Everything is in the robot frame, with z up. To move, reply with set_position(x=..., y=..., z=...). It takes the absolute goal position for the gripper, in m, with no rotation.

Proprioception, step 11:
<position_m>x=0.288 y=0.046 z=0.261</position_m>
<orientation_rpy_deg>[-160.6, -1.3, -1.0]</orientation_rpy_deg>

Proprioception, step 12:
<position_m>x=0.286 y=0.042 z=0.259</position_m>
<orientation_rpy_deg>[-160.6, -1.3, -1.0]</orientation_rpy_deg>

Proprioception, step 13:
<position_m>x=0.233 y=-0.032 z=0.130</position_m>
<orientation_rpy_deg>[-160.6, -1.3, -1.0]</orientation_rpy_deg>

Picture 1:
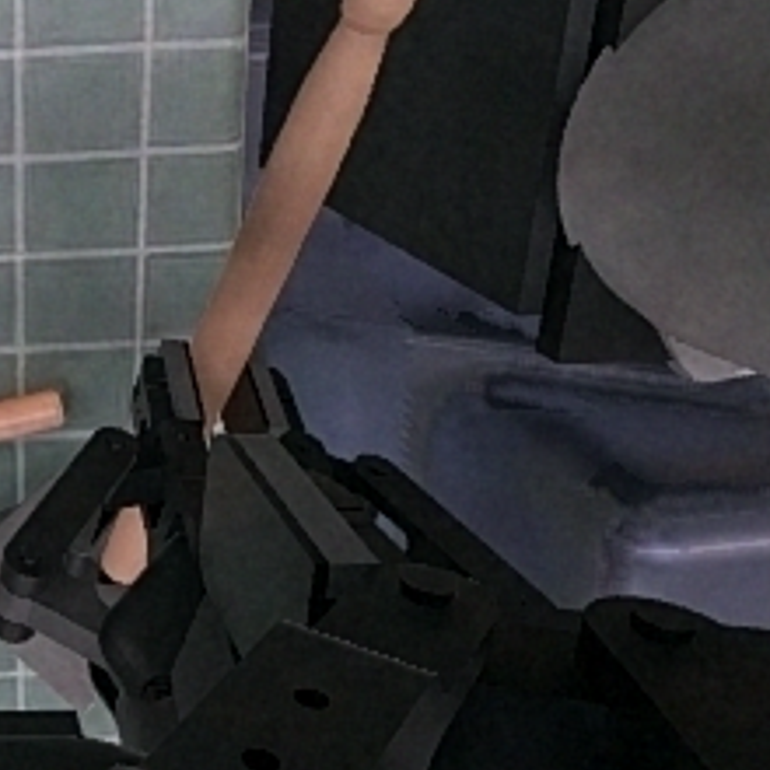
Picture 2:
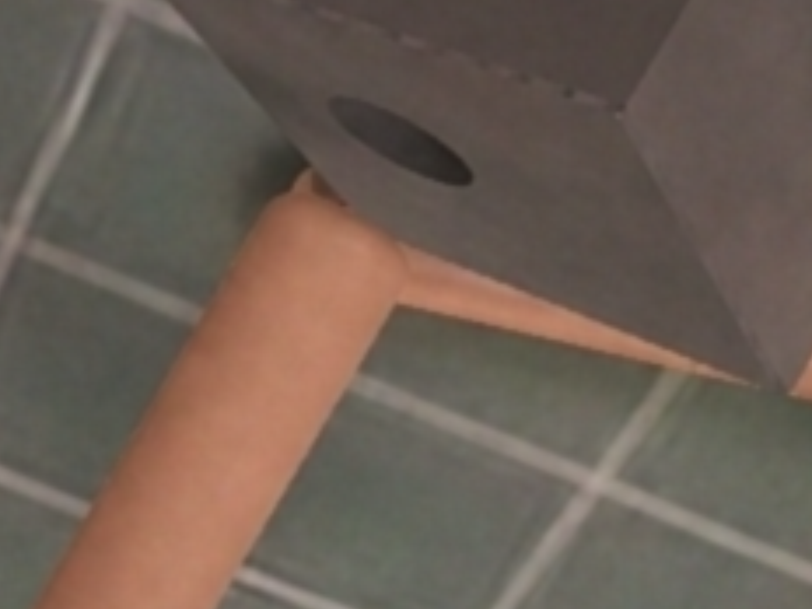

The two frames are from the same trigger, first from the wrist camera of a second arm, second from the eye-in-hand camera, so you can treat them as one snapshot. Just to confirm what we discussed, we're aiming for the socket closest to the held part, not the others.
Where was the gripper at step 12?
x=0.286 y=0.042 z=0.259
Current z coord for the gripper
0.130
